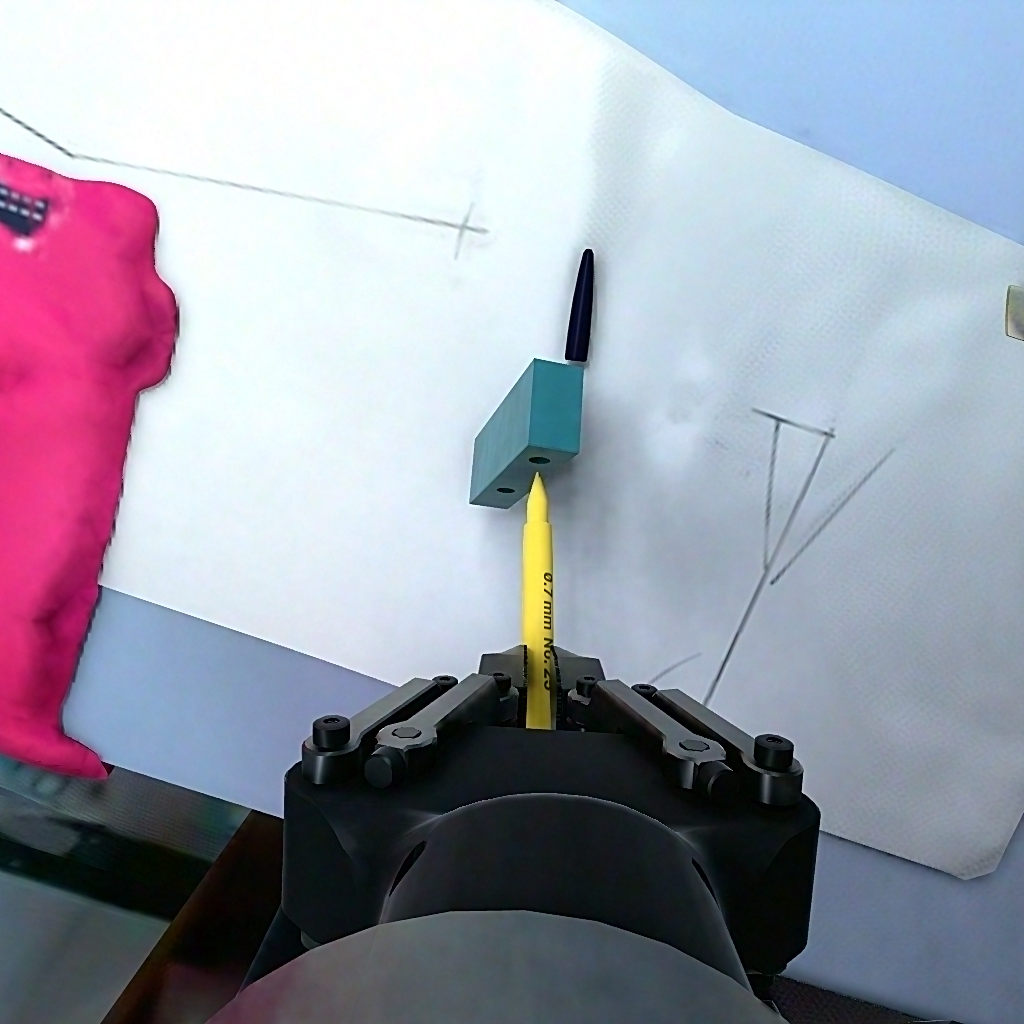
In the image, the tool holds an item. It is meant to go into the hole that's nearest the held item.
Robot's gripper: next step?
Tilt the item's rear end 3 deg left and 10 deg away from the camera, pivoting on its leading end. Move the item 6.2 mm toward the camera. Then push it straight in.
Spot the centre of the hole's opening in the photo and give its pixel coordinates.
(539, 460)
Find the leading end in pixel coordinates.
(537, 471)
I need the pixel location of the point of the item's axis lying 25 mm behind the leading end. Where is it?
(537, 534)
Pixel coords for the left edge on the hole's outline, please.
(528, 459)
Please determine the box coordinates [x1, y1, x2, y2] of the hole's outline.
[528, 457, 550, 463]
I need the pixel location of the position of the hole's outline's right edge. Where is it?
(550, 461)
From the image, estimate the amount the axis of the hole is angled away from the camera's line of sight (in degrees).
72
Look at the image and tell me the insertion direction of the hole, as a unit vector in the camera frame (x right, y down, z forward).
[0.07, -0.97, 0.24]
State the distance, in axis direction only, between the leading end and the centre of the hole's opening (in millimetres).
2.4
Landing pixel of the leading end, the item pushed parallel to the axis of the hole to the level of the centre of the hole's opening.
(538, 465)
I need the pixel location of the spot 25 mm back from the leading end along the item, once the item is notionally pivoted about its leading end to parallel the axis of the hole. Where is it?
(533, 537)
